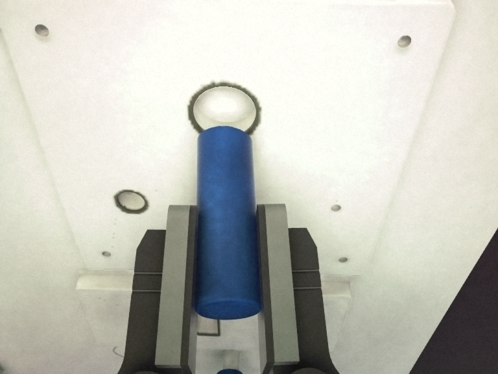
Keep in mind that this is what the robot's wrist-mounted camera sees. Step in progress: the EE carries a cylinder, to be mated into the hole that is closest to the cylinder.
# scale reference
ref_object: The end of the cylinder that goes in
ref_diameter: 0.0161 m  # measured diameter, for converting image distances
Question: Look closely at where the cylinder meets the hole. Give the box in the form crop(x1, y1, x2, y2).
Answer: crop(40, 10, 340, 310)
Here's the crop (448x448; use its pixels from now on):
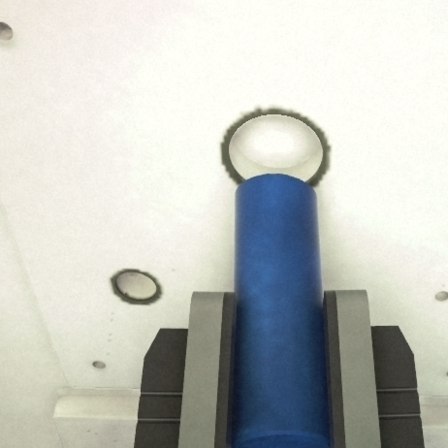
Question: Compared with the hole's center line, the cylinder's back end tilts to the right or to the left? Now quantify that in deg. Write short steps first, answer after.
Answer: Leading end at (276, 195)
30 mm back along its center line: (278, 338)
If it were straight, that would be at (267, 314)
The difference has a component of 13.7 px to the right
At about 6.07 px/mm, that's 13.7 / 6.07 = 2.3 mm
Its back end leans asin(2.3 / 30) = 4° that way, so its leading end points to the left
=> 4° right
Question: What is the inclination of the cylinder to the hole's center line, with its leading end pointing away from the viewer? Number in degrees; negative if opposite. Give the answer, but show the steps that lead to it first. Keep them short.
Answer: If it were straight, the cylinder would be seen about 39° from end-on
It's seen about 53° from end-on
Its back end leans 53 - 39 = 14° away from the viewer, so its leading end points toward the viewer
=> -14
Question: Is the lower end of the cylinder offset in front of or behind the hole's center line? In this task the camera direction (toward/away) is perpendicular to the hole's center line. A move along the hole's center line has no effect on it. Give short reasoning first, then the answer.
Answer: Leading end at (276, 195), hole at (275, 155)
Gap along the axis ≈ 4.7 mm
Pushed straight in, it lands at (277, 180)
Its miss has a component of 24.4 px away from the viewer
Scale that way ≈ 4.17 px/mm
Offset = 24.4 / 4.17 = 5.9 mm
=> behind
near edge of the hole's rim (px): (278, 115)
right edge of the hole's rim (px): (322, 159)
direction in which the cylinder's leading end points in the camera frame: [-0.04, -0.86, 0.52]
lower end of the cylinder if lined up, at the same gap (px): (274, 171)
